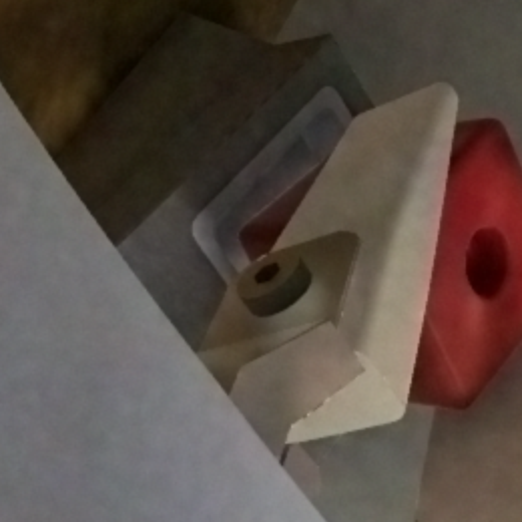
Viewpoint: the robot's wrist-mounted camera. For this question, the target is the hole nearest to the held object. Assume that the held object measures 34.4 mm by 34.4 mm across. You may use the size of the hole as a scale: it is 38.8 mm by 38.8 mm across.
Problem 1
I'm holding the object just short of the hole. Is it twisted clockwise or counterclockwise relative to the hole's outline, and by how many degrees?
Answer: Clockwise, 7.6 degrees.

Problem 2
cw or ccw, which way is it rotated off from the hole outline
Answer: cw

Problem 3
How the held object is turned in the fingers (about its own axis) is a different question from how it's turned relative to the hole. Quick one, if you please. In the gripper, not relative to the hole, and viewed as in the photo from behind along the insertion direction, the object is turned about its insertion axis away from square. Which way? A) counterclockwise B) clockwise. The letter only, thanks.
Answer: B

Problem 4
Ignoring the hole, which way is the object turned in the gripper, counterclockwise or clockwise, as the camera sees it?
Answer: It's turned clockwise in the gripper.

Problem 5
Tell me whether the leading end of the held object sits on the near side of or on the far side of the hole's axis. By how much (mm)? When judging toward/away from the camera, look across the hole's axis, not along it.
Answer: 9.6 mm to the near side

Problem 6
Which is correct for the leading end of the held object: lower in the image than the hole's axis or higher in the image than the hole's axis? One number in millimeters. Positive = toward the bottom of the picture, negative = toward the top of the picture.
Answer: 3.6

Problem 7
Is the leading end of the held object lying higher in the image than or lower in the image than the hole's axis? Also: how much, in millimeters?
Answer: 3.6 mm lower
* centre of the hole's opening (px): [321, 239]
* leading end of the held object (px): [334, 258]
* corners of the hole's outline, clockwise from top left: [328, 102], [416, 245], [314, 376], [207, 229]
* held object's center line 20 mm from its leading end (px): [419, 261]
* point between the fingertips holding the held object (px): [458, 196]
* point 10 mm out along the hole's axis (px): [357, 239]
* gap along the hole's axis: 14.3 mm
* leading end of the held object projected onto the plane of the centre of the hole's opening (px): [283, 256]
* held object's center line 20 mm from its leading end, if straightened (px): [418, 261]
